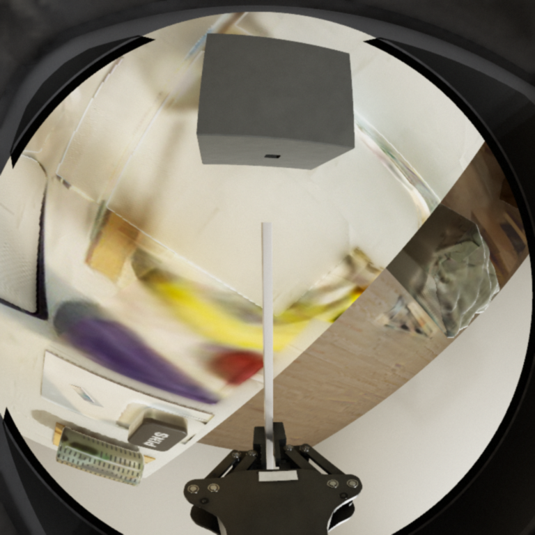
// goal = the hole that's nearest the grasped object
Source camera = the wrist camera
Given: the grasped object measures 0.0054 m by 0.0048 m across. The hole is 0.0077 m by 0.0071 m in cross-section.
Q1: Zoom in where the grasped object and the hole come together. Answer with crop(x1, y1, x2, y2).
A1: crop(170, 100, 340, 270)
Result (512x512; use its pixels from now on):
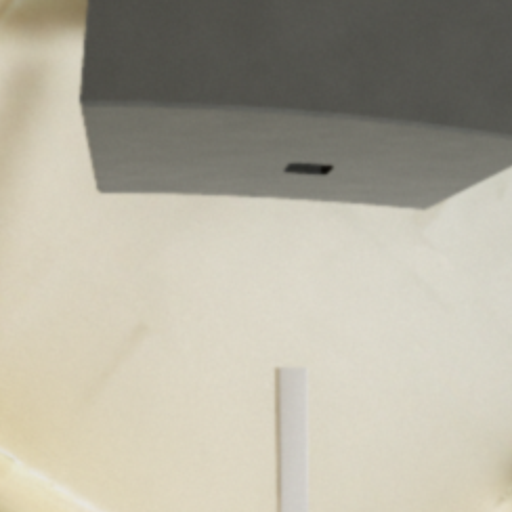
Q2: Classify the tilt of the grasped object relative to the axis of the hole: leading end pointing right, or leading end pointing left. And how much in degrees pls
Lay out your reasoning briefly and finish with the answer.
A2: Leading end at (290, 367)
20 mm back along its center line: (292, 479)
If it were straight, that would be at (288, 479)
The difference has a component of 3.8 px right
At about 5.58 px/mm, that's 3.8 / 5.58 = 0.7 mm
Its back end leans asin(0.7 / 20) = 2° that way, so its leading end points left
Answer: Left, 2°
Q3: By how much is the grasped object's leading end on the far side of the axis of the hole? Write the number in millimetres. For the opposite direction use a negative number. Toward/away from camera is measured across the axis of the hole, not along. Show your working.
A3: Leading end at (290, 367), hole at (308, 169)
Gap along the axis ≈ 34.3 mm
Pushed straight in, it lands at (295, 178)
Its miss has a component of 9.8 px to the far side
Scale that way ≈ 1.33 px/mm
Offset = 9.8 / 1.33 = 7.4 mm
Answer: 7.4
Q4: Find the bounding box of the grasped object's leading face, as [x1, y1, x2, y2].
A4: [274, 367, 308, 367]
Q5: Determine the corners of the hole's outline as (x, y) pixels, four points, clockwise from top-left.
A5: (289, 162), (335, 165), (325, 175), (282, 172)
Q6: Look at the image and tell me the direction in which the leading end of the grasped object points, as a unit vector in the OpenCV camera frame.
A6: [-0.01, -0.99, -0.16]
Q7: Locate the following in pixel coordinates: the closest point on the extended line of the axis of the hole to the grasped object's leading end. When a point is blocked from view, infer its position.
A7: (303, 367)
